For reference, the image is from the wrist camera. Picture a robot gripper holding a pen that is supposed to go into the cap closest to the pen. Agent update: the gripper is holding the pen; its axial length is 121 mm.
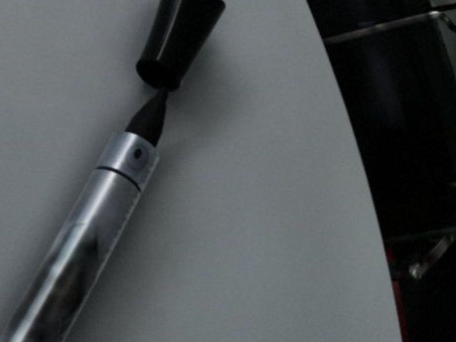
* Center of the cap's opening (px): [157, 75]
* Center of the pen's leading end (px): [166, 87]
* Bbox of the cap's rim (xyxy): [138, 60, 177, 89]
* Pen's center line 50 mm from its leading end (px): [96, 222]
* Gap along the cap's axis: 2.7 mm
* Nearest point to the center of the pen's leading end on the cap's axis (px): [154, 81]
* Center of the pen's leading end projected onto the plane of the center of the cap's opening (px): [169, 81]
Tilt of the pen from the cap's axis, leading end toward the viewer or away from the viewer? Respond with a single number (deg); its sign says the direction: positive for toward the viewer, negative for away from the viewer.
-1
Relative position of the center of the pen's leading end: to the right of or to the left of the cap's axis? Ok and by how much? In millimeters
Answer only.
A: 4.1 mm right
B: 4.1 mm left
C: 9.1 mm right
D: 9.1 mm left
A
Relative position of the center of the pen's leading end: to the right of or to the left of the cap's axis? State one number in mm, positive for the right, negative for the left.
4.1
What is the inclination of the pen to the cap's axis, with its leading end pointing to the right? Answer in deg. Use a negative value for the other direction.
-1
